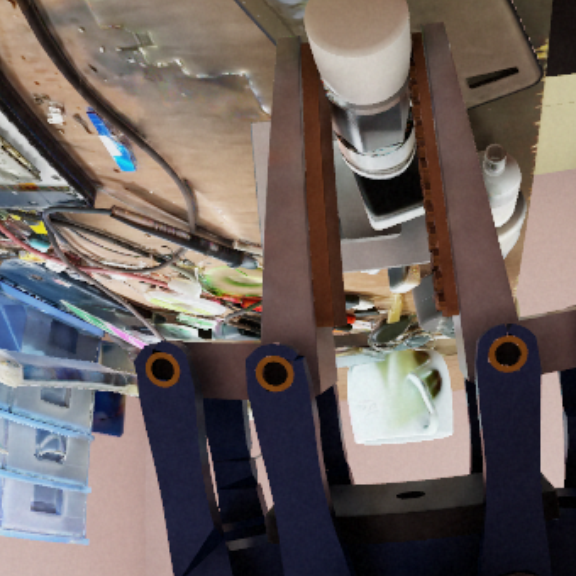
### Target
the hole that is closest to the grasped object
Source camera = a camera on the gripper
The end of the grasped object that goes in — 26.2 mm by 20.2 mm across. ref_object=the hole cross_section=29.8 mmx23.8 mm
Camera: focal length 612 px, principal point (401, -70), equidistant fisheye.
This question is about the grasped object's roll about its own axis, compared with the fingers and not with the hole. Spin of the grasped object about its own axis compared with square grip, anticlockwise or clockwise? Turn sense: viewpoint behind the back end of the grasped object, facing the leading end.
Anticlockwise

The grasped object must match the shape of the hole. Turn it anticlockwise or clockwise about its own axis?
Clockwise

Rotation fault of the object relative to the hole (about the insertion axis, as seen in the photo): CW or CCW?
CCW
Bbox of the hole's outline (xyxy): [314, 134, 401, 243]

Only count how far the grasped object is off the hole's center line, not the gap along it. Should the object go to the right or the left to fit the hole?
It should go to the left.

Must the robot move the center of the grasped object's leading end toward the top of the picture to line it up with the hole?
No

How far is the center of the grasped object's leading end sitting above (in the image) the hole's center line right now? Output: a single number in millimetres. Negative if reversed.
2

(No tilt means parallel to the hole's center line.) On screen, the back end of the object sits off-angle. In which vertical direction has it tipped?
Up
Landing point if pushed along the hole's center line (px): (391, 182)
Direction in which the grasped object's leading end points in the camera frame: [0.04, 0.69, 0.72]
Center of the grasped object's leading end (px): (390, 180)
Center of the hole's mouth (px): (358, 190)
